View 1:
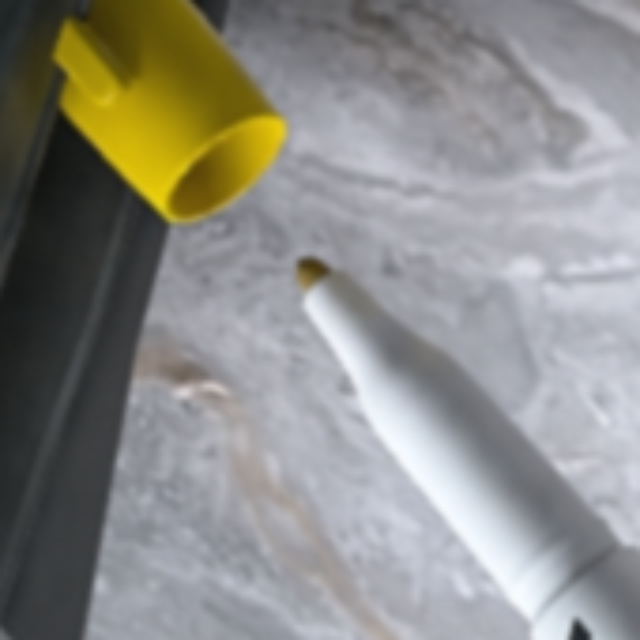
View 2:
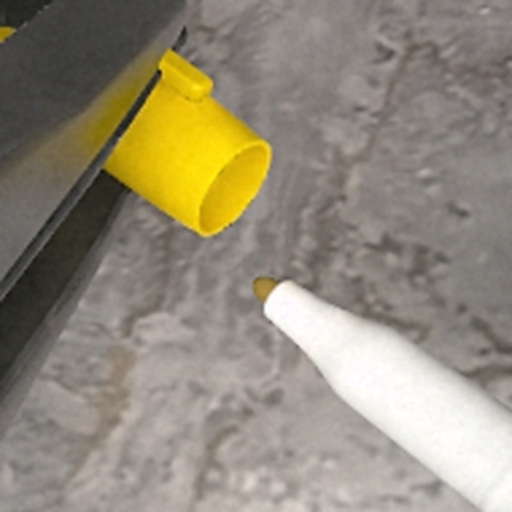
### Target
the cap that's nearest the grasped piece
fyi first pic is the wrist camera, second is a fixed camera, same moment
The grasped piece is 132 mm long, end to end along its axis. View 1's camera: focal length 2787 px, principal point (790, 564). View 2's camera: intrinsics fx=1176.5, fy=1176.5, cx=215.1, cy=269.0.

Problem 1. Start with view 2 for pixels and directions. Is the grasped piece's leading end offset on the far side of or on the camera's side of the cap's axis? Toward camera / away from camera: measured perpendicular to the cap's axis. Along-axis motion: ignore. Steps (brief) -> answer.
View 2: leading end at (254, 280), cap at (234, 189)
View 1: leading end at (300, 260), cap at (226, 169)
Let g be the gap along the axis, d the offset away from view 2's camera, and s the offset downward in view 2
s ≈ 5.8 mm
In view 2 it looks 6.6 mm out along the axis: 0.92 g + 0.39 d - 0.01 s = 6.6
In view 1 it looks -0.3 mm across the axis (right is positive): 0.94 d - 0.35 s = -0.3
Solving: g = 6.5 mm, d = 1.8 mm
=> Far side
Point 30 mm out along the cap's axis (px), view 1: (498, 479)
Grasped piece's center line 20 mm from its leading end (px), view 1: (473, 462)
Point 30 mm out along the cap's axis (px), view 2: (494, 378)
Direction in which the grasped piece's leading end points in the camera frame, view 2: [-0.74, -0.55, 0.38]
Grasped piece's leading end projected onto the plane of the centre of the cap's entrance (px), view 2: (204, 242)
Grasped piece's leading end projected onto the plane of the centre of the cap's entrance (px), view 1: (244, 196)
